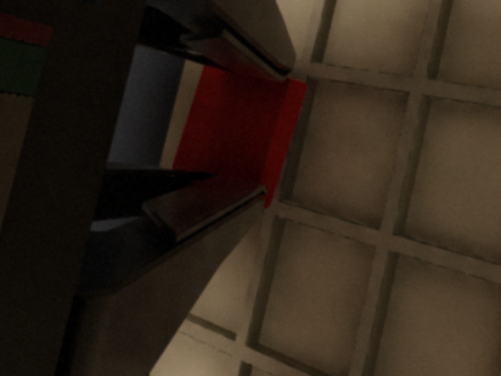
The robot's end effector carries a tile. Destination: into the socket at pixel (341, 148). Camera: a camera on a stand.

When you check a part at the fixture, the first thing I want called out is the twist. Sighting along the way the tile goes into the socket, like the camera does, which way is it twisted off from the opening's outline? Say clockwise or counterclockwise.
clockwise

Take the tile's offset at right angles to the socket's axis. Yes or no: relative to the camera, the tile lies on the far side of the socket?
Yes

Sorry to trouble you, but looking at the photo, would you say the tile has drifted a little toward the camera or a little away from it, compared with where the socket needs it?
away

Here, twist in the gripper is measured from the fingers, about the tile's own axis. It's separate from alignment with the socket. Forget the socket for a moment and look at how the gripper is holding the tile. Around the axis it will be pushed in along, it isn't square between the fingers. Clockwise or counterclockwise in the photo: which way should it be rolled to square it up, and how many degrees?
counterclockwise, 6 degrees

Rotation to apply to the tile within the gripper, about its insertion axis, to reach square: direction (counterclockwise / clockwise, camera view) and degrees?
counterclockwise, 6°

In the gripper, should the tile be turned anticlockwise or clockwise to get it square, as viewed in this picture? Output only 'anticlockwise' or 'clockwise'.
anticlockwise
